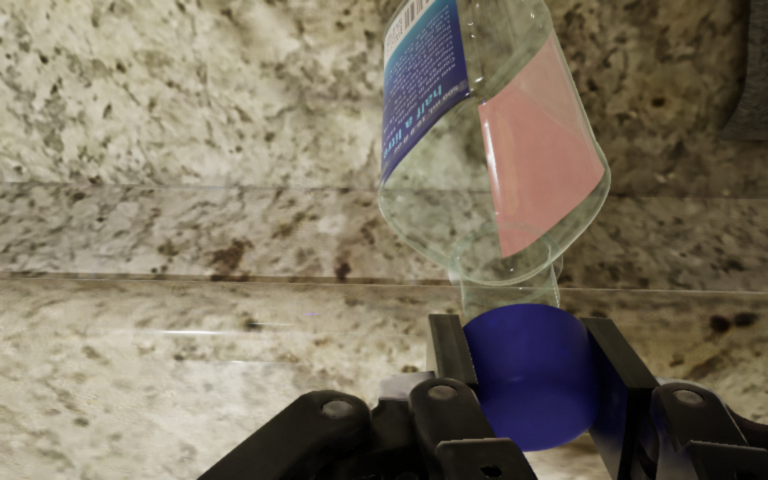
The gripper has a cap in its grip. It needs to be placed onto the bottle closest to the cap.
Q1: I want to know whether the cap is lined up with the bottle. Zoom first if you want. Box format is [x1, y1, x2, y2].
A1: [390, 140, 720, 470]
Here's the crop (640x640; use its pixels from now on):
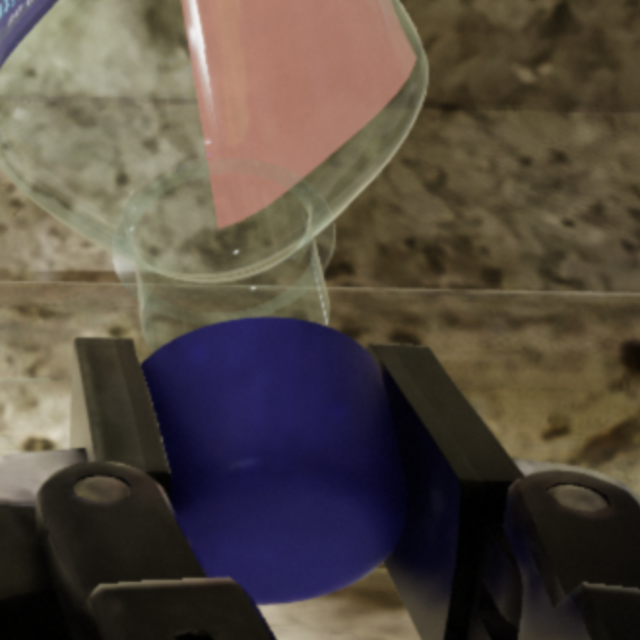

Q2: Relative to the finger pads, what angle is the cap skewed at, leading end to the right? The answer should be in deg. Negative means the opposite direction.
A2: 0
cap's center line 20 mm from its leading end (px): (274, 546)
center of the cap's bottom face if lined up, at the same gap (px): (255, 443)
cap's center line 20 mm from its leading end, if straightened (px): (274, 544)

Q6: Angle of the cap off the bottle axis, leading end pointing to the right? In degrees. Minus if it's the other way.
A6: 0

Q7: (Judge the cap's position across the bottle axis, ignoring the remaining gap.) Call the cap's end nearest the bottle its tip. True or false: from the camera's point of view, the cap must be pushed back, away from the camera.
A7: True

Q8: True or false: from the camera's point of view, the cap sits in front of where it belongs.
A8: True
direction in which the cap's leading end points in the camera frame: [0.01, -0.68, 0.73]
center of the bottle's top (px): (235, 318)
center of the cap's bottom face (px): (251, 401)
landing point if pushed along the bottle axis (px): (230, 277)
